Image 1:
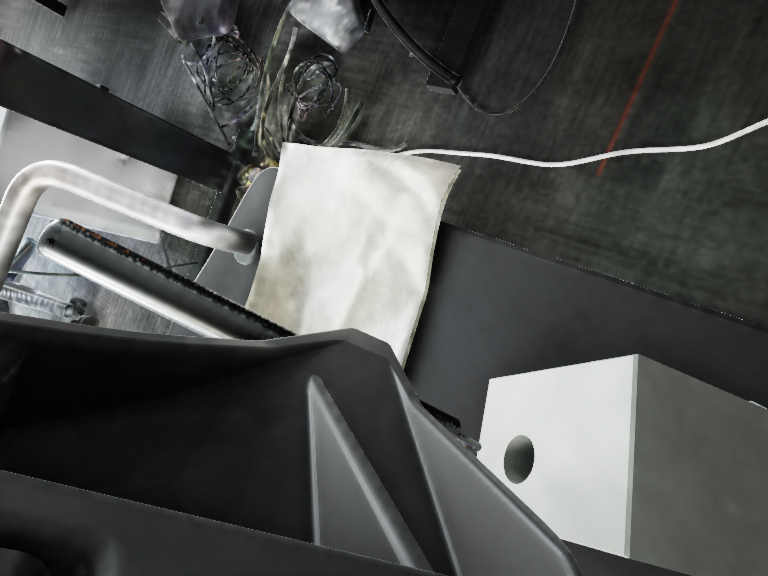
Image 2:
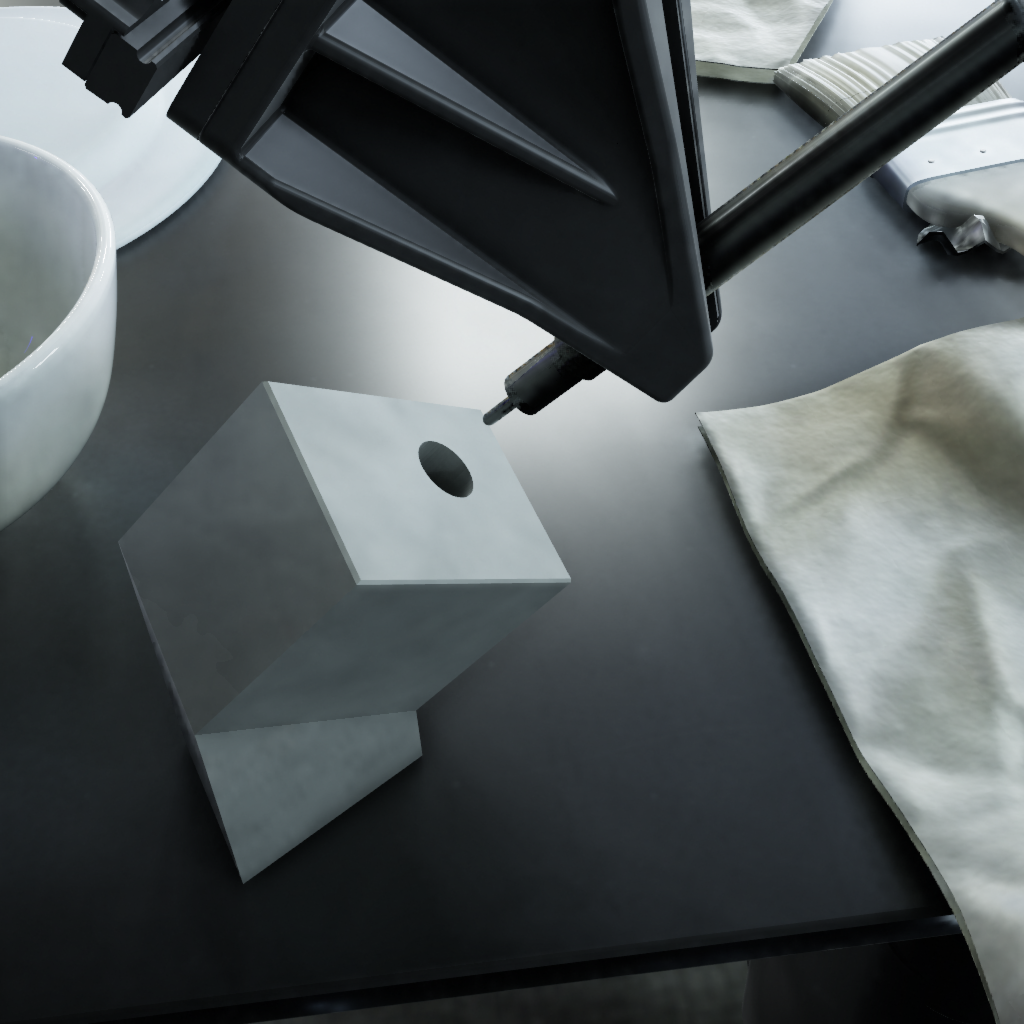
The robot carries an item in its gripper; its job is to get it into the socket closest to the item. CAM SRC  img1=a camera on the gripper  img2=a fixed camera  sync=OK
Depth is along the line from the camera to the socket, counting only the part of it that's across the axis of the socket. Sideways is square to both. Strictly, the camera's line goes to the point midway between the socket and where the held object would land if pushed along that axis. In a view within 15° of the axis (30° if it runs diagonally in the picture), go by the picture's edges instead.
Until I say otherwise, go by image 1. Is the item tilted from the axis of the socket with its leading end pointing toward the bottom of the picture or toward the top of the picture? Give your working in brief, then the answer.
Leading end at [480, 448]
50 mm back along its center line: [303, 360]
If it were straight, that would be at [291, 388]
The difference has a component of 30.1 px toward the top of the picture
At about 4.6 px/mm, that's 30.1 / 4.6 = 6.5 mm
Its tail end leans asin(6.5 / 50) = 7° that way, so its leading end points toward the bottom of the picture
=> down
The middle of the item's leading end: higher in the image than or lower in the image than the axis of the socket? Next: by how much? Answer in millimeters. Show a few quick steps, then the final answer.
Leading end at [480, 448], socket at [518, 458]
Gap along the axis ≈ 12.6 mm
Pushed straight in, it lands at [521, 461]
Its miss has a component of 1.7 px toward the bottom of the picture
Scale that way ≈ 4.01 px/mm
Offset = 1.7 / 4.01 = 0.4 mm
=> 0.4 mm lower
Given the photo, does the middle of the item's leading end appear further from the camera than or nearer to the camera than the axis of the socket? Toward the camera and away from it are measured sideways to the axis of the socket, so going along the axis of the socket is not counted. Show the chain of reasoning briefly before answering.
Image 1: leading end at [480, 448], socket at [518, 458]
Image 2: leading end at [484, 422], socket at [446, 469]
Let g be the gap along the axis, d the offset away from image 1's camera, and s the offset downward in image 1
s ≈ 0.4 mm
In image 1 it looks 9.2 mm out along the axis: 0.8 g + 0.6 d = 9.2
In image 2 it looks -1.3 mm across the axis (down is positive): 0.61 d - 0.79 s = -1.3
Solving: g = 12.7 mm, d = -1.6 mm
=> nearer
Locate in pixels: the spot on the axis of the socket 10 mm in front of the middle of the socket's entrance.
[486, 448]
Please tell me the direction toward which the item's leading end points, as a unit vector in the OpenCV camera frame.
[0.85, 0.48, 0.24]
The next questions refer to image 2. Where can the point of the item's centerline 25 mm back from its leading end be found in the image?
[588, 345]
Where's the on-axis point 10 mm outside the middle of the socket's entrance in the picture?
[482, 435]
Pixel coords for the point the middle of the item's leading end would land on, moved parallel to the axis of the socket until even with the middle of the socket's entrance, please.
[439, 465]
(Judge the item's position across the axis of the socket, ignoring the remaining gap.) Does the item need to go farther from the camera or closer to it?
Farther from the camera, by 0.9 mm.
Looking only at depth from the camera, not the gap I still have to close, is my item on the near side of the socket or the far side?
It's on the near side.
